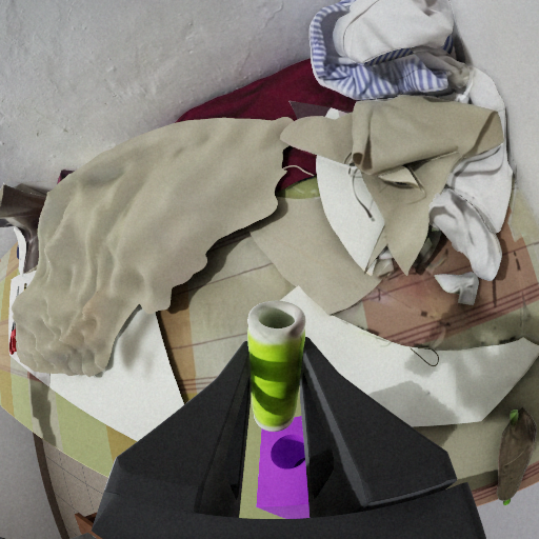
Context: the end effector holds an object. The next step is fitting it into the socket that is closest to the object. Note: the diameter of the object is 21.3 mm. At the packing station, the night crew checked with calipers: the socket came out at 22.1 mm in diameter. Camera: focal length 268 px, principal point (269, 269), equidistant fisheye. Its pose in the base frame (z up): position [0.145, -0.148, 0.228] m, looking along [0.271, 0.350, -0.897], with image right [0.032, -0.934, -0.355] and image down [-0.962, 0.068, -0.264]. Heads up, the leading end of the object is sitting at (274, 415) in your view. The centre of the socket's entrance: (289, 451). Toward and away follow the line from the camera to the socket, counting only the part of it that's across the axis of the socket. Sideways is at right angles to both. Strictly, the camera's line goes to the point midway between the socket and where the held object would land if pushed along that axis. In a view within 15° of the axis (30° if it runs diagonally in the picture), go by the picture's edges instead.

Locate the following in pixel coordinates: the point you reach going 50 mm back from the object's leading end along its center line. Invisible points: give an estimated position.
(276, 346)

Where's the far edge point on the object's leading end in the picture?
(264, 402)

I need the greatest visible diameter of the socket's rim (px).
40 px

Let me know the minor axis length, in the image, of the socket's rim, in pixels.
33 px

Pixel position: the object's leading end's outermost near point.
(284, 430)

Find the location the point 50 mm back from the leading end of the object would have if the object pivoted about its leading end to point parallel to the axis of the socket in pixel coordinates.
(227, 353)

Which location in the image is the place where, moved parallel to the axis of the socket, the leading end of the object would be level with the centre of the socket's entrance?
(289, 435)

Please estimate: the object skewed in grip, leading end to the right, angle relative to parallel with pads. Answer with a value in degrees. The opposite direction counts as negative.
0.1

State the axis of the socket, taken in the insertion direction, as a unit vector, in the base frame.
[-0.67, -0.15, -0.73]

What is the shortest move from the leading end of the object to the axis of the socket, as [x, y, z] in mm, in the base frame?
[-7.5, -2.4, 7.3]

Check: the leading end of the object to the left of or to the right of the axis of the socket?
right

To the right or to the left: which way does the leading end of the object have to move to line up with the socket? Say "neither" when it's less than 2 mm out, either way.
left

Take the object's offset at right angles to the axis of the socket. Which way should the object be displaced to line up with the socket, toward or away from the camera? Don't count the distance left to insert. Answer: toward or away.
toward

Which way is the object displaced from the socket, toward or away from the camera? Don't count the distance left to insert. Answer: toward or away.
away

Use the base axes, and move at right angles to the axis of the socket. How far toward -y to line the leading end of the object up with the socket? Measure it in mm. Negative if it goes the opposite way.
2.4

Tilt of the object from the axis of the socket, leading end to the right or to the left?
left

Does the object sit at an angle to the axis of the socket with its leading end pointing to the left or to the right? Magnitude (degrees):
left, 19.0°
